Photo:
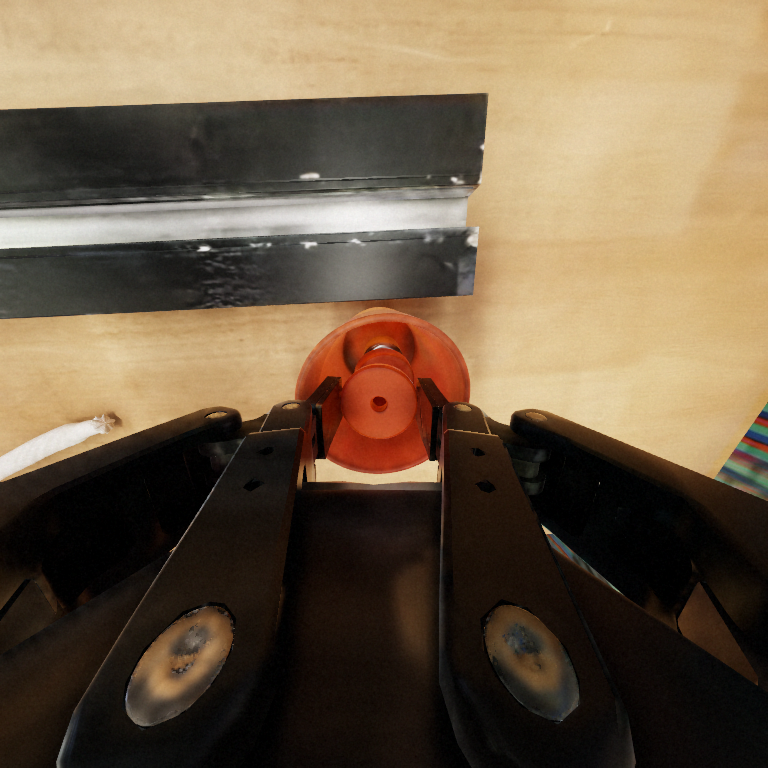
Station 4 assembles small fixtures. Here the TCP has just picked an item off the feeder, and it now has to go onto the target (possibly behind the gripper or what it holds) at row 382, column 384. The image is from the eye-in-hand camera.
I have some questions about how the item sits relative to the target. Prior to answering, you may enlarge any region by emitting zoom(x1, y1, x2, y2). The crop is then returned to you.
zoom(330, 330, 460, 460)
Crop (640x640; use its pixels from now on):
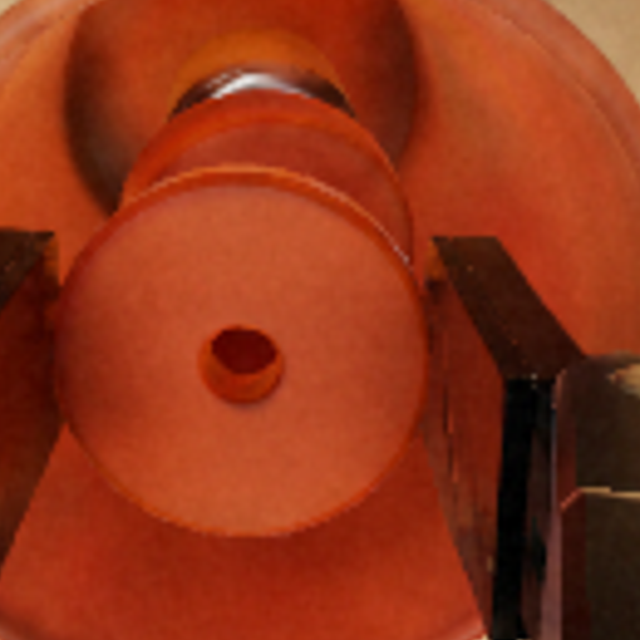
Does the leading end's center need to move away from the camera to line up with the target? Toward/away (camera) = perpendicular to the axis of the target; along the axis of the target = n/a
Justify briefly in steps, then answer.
Leading end at [245, 339], target at [269, 256]
Gap along the axis ≈ 26.7 mm
Pushed straight on, it lands at [239, 242]
Its miss has a component of 17.3 px toward the camera
Scale that way ≈ 7.35 px/mm
Offset = 17.3 / 7.35 = 2.4 mm
=> Yes
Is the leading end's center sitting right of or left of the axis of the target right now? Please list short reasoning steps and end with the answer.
Leading end at [245, 339], target at [269, 256]
Gap along the axis ≈ 26.7 mm
Pushed straight on, it lands at [239, 242]
Its miss has a component of 29.0 px left
Scale that way ≈ 7.96 px/mm
Offset = 29.0 / 7.96 = 3.6 mm
=> Left
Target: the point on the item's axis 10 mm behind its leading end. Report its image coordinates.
[243, 374]
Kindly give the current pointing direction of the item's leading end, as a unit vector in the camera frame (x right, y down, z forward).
[0.00, -0.28, 0.96]
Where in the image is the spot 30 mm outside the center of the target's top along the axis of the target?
[284, 370]
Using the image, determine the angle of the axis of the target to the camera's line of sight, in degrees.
23°
